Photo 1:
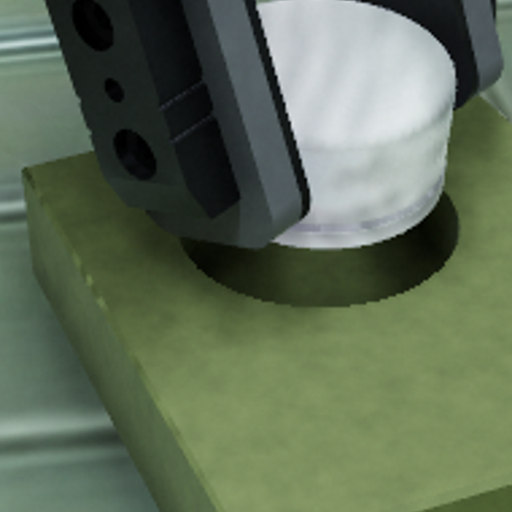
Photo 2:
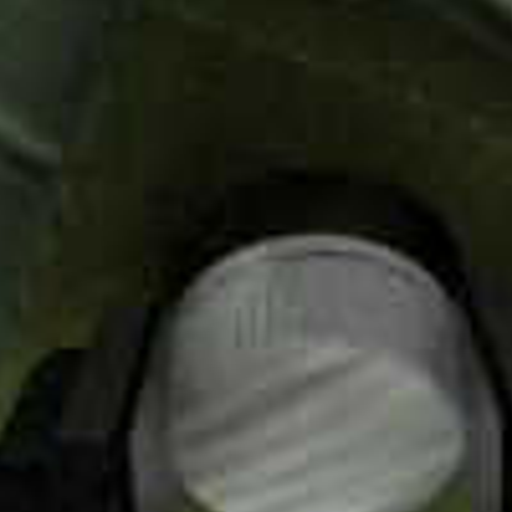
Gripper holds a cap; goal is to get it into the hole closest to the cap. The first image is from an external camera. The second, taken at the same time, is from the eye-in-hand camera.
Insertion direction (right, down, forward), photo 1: [0.11, 0.84, 0.54]
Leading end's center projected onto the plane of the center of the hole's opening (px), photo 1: [314, 221]
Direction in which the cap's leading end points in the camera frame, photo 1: [0.06, 0.80, 0.60]
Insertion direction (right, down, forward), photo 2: [-0.03, -0.51, 0.86]
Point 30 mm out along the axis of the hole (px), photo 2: [323, 482]
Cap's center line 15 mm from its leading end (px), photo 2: [317, 442]
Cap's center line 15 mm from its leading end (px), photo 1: [321, 69]
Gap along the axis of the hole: 0.008 m
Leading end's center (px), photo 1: [314, 168]
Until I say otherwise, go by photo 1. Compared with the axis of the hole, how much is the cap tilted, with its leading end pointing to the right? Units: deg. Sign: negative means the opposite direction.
-4
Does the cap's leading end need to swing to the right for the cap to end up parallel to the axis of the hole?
Yes
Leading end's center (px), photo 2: [313, 340]
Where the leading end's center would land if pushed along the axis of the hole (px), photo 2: [311, 295]
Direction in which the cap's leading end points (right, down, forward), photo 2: [-0.03, -0.58, 0.81]
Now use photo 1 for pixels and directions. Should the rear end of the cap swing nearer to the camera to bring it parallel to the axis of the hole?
No
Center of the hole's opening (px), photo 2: [312, 296]
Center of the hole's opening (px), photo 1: [315, 221]
